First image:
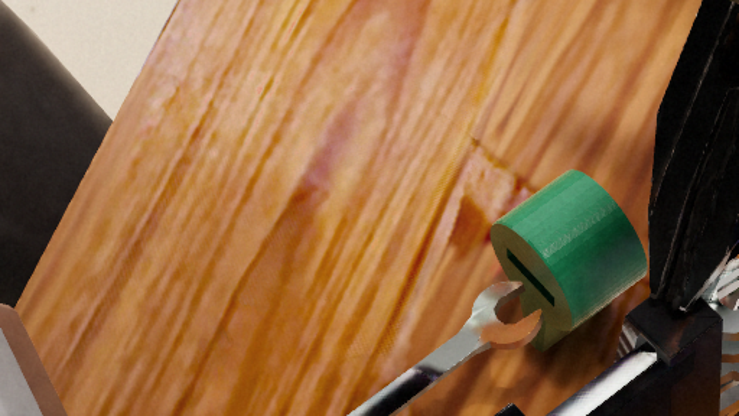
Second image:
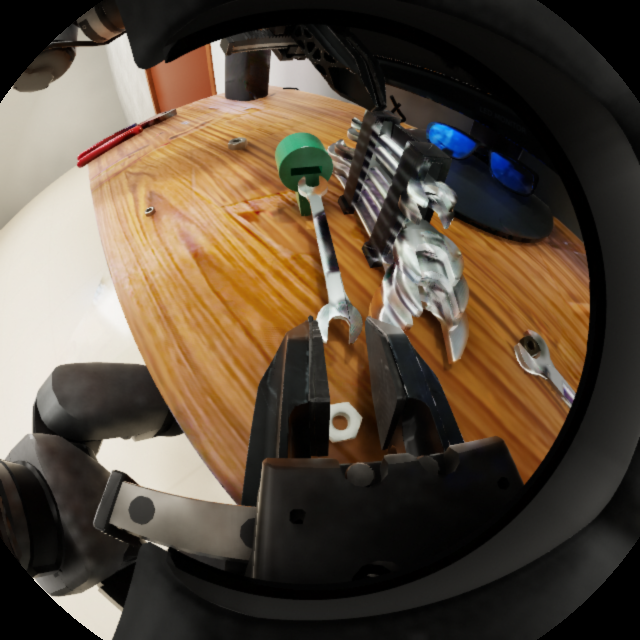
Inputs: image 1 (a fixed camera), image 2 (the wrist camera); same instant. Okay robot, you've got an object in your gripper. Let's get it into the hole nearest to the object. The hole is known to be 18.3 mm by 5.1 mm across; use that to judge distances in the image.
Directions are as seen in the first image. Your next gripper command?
Swing the object's tail end 9° nearer to the camera, pivoting on its leading end. Roll it 3° clockwise, as seen from its tail end. Move the object 4 mm toward the top of the picture and 3 mm nearer to the camera. Then push it straight in.
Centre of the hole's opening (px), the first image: (530, 277)
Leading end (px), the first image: (533, 297)
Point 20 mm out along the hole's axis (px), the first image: (466, 323)
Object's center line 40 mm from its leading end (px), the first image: (401, 393)
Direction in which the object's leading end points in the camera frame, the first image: [0.81, -0.58, 0.11]
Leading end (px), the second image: (311, 178)
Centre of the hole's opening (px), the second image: (306, 170)
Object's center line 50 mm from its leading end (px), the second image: (325, 243)
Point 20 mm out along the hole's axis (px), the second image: (313, 188)
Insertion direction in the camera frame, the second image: [-0.22, -0.86, 0.47]
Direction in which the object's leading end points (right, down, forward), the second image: [-0.15, -0.93, 0.34]
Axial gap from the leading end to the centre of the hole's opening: 1 mm
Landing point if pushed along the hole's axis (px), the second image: (310, 176)
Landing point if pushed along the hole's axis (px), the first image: (537, 294)
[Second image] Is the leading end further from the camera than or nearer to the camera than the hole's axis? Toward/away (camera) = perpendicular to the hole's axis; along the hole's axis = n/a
Further
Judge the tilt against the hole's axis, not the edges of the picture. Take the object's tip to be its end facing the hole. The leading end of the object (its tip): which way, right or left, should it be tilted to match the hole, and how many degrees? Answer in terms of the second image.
Left, 6°
